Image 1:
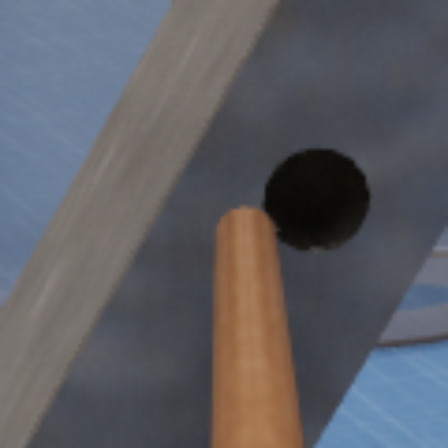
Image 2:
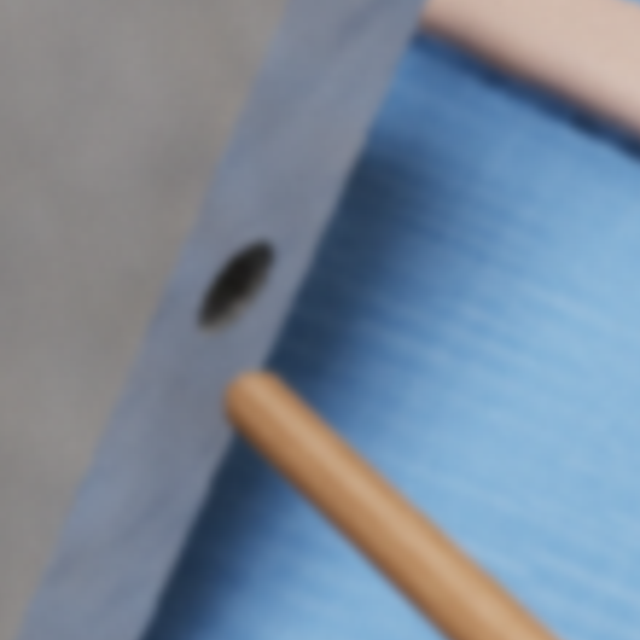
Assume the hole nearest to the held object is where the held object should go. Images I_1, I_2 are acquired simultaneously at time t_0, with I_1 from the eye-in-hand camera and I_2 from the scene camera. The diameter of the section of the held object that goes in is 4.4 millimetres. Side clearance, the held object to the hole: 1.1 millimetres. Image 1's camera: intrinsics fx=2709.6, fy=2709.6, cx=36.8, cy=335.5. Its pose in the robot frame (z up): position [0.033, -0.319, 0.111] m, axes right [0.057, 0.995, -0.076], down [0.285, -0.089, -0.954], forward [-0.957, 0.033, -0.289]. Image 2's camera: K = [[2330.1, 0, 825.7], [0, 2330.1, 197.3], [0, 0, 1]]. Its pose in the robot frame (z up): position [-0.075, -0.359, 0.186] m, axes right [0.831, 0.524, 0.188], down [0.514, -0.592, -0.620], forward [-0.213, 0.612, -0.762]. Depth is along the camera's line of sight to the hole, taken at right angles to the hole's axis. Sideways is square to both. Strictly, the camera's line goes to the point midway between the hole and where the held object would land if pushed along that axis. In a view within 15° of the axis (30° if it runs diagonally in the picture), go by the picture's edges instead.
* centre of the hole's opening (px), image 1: (316, 200)
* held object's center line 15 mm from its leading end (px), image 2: (417, 558)
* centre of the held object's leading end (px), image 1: (244, 229)
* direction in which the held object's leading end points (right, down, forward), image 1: [0.05, -0.40, 0.91]
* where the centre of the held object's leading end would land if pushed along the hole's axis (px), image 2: (177, 344)
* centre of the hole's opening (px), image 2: (236, 288)
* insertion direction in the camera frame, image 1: [-0.06, -0.29, 0.96]
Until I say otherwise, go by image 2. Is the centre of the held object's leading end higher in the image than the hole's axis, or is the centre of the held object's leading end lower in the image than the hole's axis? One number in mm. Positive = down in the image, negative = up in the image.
4.7
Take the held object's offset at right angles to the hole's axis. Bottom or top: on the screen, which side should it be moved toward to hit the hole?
top
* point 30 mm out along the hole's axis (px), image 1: (405, 336)
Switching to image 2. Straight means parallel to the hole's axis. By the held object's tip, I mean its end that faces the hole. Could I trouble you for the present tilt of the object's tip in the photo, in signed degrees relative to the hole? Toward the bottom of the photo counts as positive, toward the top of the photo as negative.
-9°
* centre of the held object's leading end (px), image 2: (237, 385)
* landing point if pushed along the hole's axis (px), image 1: (235, 211)
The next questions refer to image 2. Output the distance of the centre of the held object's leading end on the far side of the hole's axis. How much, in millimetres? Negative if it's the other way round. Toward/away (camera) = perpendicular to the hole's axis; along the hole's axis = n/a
-2.2
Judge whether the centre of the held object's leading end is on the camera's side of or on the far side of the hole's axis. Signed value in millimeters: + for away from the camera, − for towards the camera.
-2.2
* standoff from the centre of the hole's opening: 4.6 mm
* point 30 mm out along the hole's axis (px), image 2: (638, 559)
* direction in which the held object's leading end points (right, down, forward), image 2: [-0.74, -0.65, 0.19]
